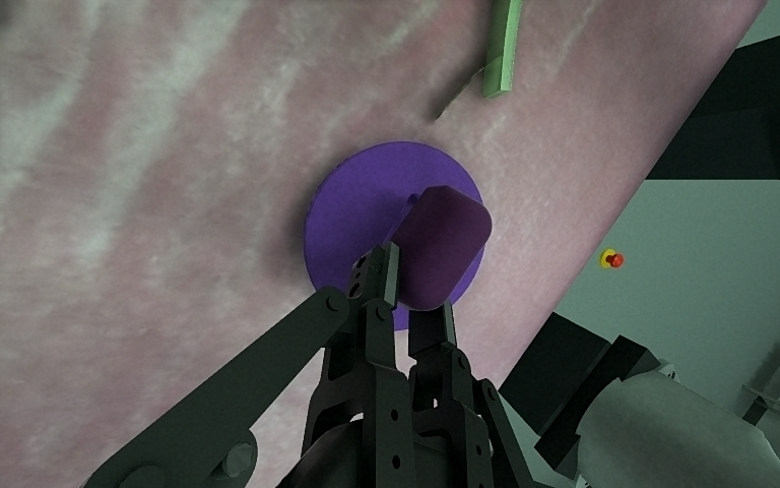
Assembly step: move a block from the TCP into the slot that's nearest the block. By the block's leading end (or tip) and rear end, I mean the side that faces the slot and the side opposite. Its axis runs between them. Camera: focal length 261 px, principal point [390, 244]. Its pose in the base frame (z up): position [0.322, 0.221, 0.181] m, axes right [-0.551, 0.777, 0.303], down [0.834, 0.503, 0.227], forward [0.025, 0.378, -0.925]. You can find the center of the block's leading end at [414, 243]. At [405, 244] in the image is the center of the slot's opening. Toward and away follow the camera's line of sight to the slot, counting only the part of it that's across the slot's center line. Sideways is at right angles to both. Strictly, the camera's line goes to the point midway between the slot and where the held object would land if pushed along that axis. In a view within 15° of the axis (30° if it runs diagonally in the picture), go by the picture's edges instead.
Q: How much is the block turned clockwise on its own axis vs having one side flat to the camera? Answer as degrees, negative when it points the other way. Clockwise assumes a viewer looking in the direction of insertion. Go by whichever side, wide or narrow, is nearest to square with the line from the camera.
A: 16.9
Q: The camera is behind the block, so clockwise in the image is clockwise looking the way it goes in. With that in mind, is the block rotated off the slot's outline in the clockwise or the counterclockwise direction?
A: It's rotated off in the clockwise direction.
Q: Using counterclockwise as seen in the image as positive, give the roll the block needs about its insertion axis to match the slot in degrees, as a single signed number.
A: 7.7
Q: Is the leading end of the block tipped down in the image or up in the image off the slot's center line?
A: down
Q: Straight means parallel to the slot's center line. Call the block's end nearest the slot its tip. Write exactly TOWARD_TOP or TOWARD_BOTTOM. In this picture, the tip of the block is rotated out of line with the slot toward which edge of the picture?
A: TOWARD_BOTTOM
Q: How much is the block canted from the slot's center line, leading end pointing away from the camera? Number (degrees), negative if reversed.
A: -0.8
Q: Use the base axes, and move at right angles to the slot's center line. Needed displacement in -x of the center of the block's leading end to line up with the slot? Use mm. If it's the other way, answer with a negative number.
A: -3
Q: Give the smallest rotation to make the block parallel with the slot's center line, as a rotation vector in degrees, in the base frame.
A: [1, 5, 0]
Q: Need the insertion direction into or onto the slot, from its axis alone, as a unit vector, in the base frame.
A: [0.00, 0.00, -1.00]
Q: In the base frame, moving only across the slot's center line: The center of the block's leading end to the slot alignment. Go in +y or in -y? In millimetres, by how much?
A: +y, 7 mm
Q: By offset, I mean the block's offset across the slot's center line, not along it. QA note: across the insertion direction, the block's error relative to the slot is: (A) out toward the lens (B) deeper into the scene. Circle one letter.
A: A
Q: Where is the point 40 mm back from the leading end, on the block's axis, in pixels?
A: [455, 257]
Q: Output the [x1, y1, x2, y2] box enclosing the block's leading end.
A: [362, 182, 460, 301]
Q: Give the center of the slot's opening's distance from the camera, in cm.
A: 17.5 cm
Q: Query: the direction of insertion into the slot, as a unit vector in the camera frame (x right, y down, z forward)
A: [-0.30, -0.23, 0.93]
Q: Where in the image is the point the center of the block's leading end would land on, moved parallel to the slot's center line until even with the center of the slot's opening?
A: [399, 234]
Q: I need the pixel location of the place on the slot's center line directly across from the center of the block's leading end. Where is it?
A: [420, 254]
